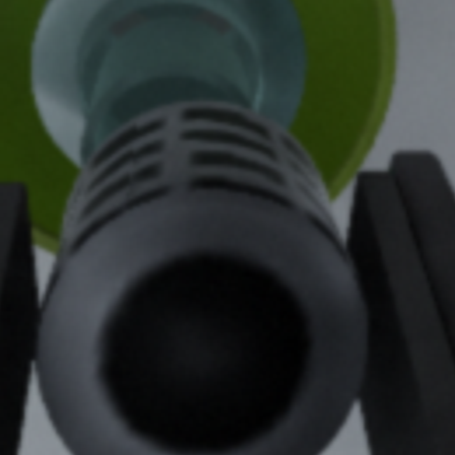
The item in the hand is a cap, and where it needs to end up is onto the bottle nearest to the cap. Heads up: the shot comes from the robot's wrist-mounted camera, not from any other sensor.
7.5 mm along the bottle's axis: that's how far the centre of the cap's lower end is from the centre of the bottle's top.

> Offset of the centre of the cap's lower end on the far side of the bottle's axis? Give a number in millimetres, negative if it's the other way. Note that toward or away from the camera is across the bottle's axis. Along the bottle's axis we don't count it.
+6
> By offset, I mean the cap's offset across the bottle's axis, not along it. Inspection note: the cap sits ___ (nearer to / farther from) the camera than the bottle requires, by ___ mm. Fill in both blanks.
Farther from, 6 mm
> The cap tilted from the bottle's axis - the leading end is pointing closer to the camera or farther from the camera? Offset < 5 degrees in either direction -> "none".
Farther
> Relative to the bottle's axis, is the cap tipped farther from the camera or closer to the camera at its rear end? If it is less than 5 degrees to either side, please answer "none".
Closer
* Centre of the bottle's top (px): (173, 150)
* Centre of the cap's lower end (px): (199, 231)
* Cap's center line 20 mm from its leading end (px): (205, 332)
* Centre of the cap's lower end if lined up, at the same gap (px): (174, 180)
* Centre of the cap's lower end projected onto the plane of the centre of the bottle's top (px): (196, 198)
